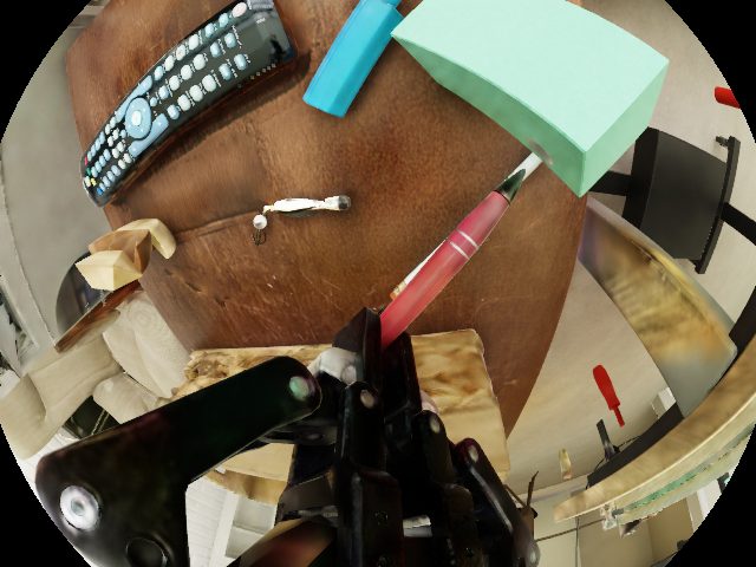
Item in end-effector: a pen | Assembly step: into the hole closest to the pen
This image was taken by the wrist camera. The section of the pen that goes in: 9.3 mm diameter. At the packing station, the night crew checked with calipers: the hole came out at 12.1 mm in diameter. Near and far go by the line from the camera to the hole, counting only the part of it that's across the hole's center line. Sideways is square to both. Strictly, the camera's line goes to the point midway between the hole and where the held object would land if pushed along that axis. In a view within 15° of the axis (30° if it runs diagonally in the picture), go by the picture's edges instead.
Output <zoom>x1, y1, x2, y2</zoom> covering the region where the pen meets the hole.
<zoom>460, 100, 580, 220</zoom>
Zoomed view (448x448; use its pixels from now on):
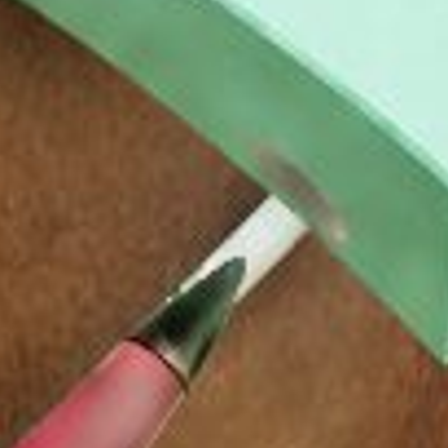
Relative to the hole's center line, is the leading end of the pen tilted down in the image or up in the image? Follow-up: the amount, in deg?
5 degrees up
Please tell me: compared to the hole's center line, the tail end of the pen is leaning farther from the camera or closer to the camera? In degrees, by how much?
18 degrees closer
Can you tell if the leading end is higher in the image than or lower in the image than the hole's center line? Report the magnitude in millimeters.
0.5 mm lower
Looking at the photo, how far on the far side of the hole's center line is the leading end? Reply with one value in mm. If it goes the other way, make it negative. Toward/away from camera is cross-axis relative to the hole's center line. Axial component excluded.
4.6
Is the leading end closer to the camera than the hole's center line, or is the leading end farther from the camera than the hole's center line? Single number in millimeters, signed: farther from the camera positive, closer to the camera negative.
4.6
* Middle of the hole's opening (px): (301, 193)
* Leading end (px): (246, 254)
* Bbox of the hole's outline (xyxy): [257, 146, 345, 239]
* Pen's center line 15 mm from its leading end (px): (164, 356)
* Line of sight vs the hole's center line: 76 degrees
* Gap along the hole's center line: 8.1 mm
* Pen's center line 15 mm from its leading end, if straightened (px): (148, 351)
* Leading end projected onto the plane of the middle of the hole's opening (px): (297, 203)
